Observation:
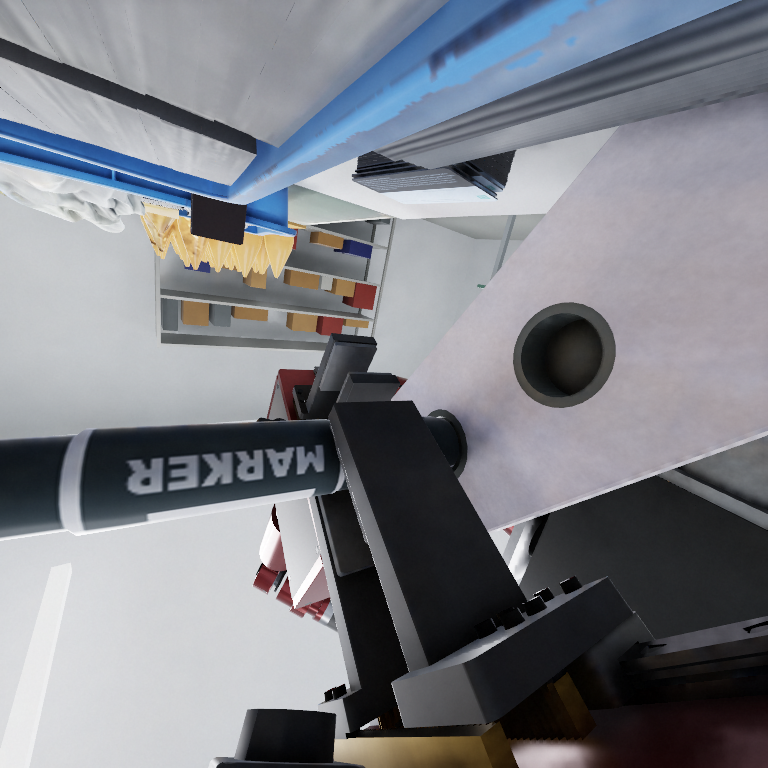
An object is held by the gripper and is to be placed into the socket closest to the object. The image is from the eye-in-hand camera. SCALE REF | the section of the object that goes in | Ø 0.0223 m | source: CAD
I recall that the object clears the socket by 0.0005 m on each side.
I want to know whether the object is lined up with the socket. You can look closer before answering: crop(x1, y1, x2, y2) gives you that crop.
crop(190, 270, 530, 610)
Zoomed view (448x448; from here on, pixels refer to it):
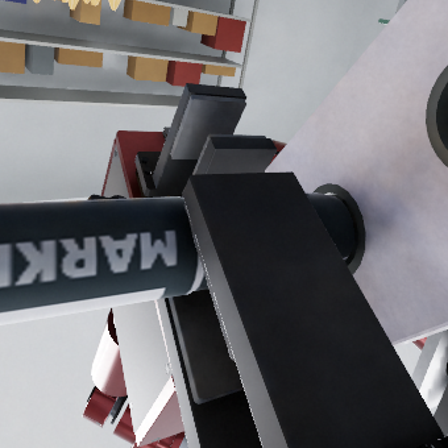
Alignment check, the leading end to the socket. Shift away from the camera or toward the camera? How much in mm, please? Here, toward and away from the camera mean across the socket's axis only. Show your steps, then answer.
Leading end at (329, 229), socket at (331, 231)
Gap along the axis ≈ 2.2 mm
Pushed straight in, it lands at (335, 229)
Its miss has a component of 4.2 px toward the camera
Scale that way ≈ 2.12 px/mm
Offset = 4.2 / 2.12 = 2.0 mm
Answer: away, 2.0 mm
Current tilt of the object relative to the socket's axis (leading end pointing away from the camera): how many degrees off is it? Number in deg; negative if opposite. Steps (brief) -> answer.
Leading end at (329, 229)
50 mm back along its center line: (171, 245)
If it were straight, that would be at (170, 245)
The difference has a component of 1.0 px toward the camera
At about 1.35 px/mm, that's 1.0 / 1.35 = 0.7 mm
Its rear end leans asin(0.7 / 50) = 1° that way, so its leading end points away from the camera
Answer: 1
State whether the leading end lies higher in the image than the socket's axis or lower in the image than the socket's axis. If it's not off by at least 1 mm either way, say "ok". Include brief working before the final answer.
Leading end at (329, 229), socket at (331, 231)
Gap along the axis ≈ 2.2 mm
Pushed straight in, it lands at (335, 229)
Its miss has a component of 1.5 px up in the image
Scale that way ≈ 3.33 px/mm
Offset = 1.5 / 3.33 = 0.5 mm
Answer: ok
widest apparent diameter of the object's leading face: 72 px
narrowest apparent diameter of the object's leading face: 46 px
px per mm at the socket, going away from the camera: 2.1
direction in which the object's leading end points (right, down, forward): [0.86, 0.02, 0.52]
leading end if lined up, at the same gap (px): (325, 231)
